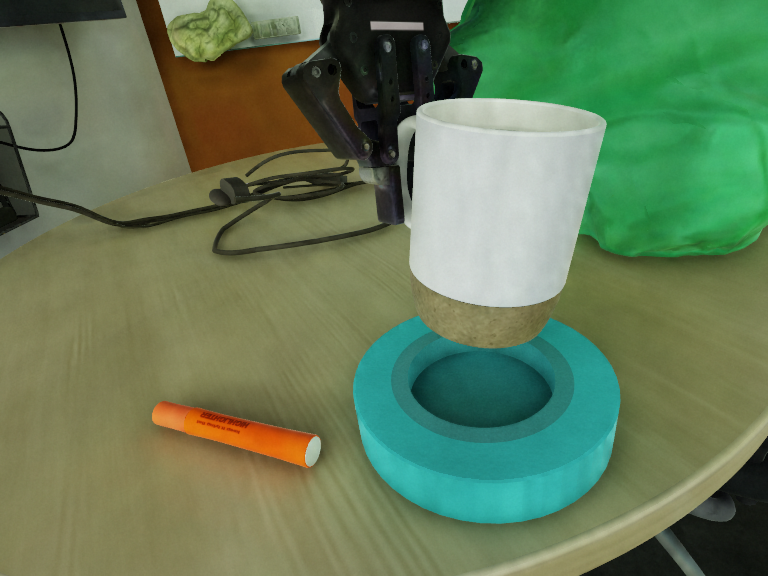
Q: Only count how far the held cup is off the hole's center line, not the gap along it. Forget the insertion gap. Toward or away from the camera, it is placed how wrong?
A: Too far away from the camera

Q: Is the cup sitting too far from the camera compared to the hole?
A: Yes

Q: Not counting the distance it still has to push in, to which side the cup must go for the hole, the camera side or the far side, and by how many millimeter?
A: To the camera side, 23 mm.

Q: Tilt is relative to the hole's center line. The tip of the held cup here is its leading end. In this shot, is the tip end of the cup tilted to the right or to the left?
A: It's tilted to the left.

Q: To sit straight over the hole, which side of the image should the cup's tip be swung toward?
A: Right
